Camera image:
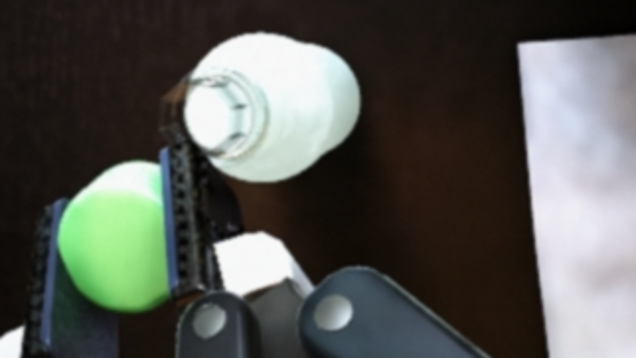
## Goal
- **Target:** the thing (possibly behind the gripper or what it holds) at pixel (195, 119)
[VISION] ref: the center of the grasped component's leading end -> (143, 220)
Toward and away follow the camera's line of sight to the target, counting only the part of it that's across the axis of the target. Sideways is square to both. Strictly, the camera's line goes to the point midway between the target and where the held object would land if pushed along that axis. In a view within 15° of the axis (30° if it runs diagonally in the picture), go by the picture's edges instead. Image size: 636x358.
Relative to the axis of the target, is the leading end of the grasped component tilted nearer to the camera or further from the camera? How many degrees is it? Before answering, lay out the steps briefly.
Leading end at (143, 220)
10 mm back along its center line: (130, 236)
If it were straight, that would be at (125, 230)
The difference has a component of 3.1 px nearer to the camera
At about 4.68 px/mm, that's 3.1 / 4.68 = 0.7 mm
Its tail end leans asin(0.7 / 10) = 4° that way, so its leading end points further from the camera
Final answer: Further, 4°
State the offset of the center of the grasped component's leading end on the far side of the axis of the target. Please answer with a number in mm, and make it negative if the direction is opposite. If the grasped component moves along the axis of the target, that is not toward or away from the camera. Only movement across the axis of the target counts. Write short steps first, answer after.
Leading end at (143, 220), target at (195, 119)
Gap along the axis ≈ 30.0 mm
Pushed straight on, it lands at (188, 198)
Its miss has a component of 33.2 px further from the camera
Scale that way ≈ 3.89 px/mm
Offset = 33.2 / 3.89 = 8.5 mm
Final answer: 8.5
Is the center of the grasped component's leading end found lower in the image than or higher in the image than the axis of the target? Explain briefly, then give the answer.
Leading end at (143, 220), target at (195, 119)
Gap along the axis ≈ 30.0 mm
Pushed straight on, it lands at (188, 198)
Its miss has a component of 72.4 px toward the bottom of the picture
Scale that way ≈ 4.16 px/mm
Offset = 72.4 / 4.16 = 17.4 mm
Final answer: Lower
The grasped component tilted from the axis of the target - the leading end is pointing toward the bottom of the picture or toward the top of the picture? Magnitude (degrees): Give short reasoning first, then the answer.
Leading end at (143, 220)
10 mm back along its center line: (130, 236)
If it were straight, that would be at (125, 230)
The difference has a component of 7.6 px toward the bottom of the picture
At about 5.28 px/mm, that's 7.6 / 5.28 = 1.4 mm
Its tail end leans asin(1.4 / 10) = 8° that way, so its leading end points toward the top of the picture
Final answer: Up, 8°
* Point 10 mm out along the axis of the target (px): (183, 121)
